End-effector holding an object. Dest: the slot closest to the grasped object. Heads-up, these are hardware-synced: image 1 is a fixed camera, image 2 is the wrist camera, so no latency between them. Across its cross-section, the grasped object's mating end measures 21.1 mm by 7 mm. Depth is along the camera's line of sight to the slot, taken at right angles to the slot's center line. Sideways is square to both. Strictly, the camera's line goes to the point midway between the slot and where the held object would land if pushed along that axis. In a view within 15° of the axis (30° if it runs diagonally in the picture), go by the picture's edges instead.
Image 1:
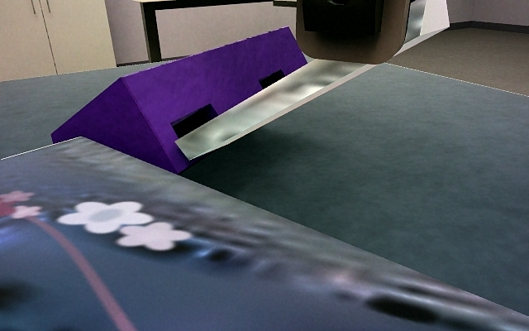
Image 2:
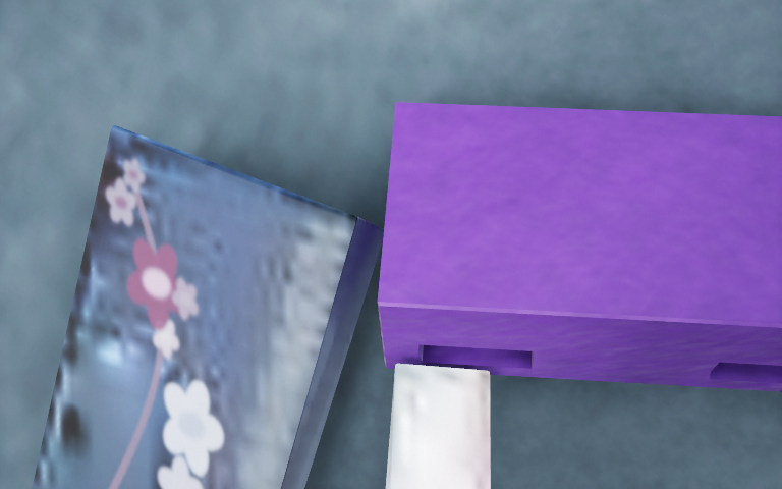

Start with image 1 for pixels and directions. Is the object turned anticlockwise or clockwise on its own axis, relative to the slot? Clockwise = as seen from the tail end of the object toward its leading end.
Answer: clockwise

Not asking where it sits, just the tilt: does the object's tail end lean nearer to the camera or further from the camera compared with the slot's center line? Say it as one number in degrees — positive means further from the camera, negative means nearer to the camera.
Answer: 1

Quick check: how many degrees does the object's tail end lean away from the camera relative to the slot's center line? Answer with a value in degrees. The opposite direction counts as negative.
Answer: 1

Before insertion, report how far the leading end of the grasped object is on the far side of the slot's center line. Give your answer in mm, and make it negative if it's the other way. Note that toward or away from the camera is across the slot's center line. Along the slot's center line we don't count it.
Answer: -6.7
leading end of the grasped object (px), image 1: [199, 144]
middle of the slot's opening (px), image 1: [199, 124]
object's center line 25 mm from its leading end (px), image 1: [255, 113]
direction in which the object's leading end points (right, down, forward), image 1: [-0.74, 0.34, 0.58]
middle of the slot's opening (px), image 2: [475, 356]
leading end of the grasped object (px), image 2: [442, 372]
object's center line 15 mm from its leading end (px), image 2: [439, 442]
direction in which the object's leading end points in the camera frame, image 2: [0.07, -0.87, 0.48]
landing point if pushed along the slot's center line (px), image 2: [442, 364]
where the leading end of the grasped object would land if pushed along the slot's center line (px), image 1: [196, 146]
